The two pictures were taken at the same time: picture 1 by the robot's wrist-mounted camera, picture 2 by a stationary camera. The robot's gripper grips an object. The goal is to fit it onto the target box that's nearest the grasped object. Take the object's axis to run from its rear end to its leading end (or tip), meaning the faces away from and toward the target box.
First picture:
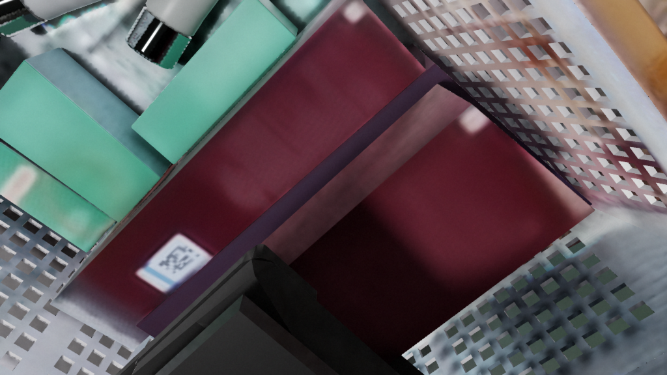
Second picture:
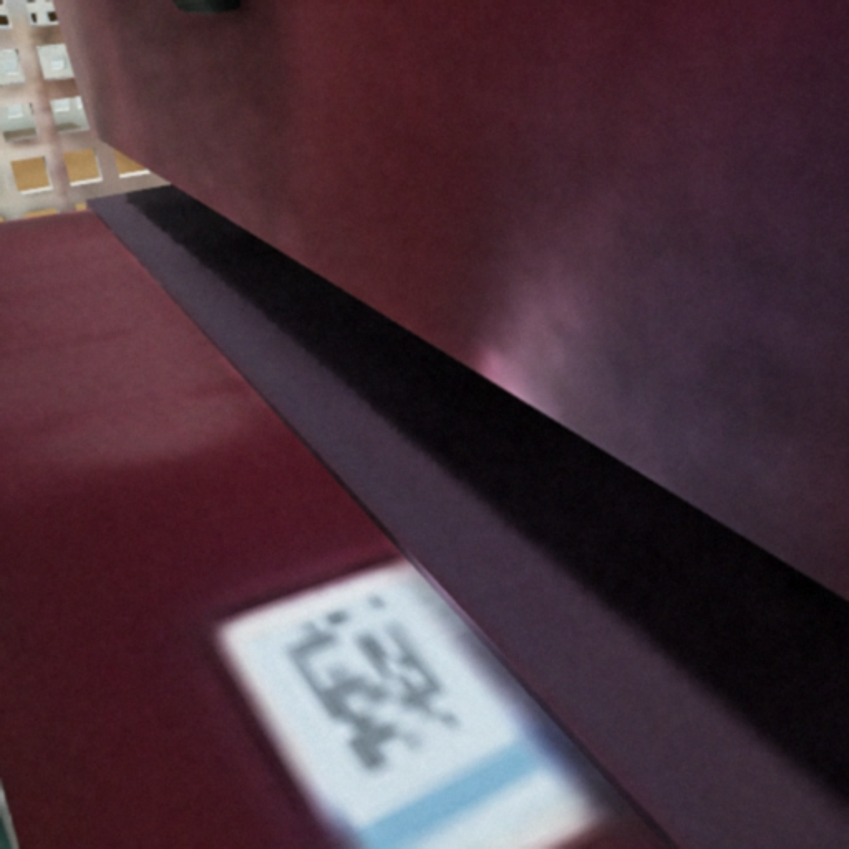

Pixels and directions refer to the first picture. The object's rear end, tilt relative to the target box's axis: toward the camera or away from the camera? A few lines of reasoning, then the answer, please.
If it were straight, the object would be seen about 36° from end-on
It's seen about 29° from end-on
Its rear end leans 36 - 29 = 7° toward the camera, so its leading end points away from the camera
So: toward
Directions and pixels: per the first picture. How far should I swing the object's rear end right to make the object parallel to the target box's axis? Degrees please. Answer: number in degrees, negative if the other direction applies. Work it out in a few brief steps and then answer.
Leading end at (310, 276)
10 mm back along its center line: (309, 286)
If it were straight, that would be at (309, 289)
The difference has a component of 0.8 px left
At about 2.2 px/mm, that's 0.8 / 2.2 = 0.4 mm
Its rear end leans asin(0.4 / 10) = 2° that way, so its leading end points right
So: 2
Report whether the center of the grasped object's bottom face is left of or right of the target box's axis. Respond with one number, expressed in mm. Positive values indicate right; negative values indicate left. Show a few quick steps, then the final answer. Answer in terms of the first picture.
Leading end at (310, 276), target box at (311, 240)
Gap along the axis ≈ 23.5 mm
Pushed straight on, it lands at (310, 249)
Its miss has a component of 1.3 px left
Scale that way ≈ 1.94 px/mm
Offset = 1.3 / 1.94 = 0.7 mm
So: -0.7
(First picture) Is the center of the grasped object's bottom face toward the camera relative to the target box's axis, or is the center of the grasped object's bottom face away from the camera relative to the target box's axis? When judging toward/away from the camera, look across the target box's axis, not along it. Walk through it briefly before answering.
The first picture: leading end at (310, 276), target box at (311, 240)
The second picture: leading end at (457, 196), target box at (421, 341)
Let g be the gap along the axis, d the offset away from the first picture's camera, and s the offset to the right in the first picture
s ≈ -0.7 mm
In the first picture it looks 16.9 mm out along the axis: 0.52 g + 0.85 d = 16.9
In the second picture it looks 20.4 mm out along the axis: 0.91 g - 0.1 d + 0.41 s = 20.4
Solving: g = 23.3 mm, d = 5.6 mm
So: away
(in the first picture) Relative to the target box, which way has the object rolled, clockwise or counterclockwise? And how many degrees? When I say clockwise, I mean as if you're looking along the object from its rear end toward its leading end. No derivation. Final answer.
counterclockwise, 1°
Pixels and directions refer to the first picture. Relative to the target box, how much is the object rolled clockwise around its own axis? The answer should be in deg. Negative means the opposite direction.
-1
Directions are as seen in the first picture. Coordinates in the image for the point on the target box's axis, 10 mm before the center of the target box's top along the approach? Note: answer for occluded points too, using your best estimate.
(311, 250)
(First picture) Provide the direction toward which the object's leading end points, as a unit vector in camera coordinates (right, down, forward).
[0.00, -0.32, 0.95]
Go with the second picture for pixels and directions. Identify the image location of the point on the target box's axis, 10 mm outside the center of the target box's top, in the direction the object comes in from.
(421, 281)
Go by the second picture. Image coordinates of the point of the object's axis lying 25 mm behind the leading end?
(438, 6)
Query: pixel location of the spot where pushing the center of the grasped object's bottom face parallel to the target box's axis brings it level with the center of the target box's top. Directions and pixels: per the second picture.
(454, 347)
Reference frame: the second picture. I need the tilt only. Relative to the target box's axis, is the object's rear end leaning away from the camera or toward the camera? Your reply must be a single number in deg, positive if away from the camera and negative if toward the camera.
-1
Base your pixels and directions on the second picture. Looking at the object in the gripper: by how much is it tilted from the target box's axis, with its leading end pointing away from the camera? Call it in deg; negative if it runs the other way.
1
